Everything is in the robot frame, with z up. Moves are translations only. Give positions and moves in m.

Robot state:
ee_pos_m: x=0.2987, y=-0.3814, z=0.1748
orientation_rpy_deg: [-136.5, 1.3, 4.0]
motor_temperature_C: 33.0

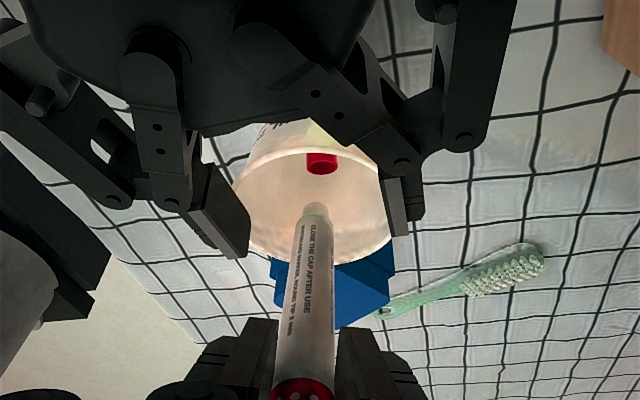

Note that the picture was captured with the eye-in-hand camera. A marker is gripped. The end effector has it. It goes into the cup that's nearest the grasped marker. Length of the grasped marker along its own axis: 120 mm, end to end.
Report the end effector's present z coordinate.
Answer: 0.1748

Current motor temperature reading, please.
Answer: 33.0 C
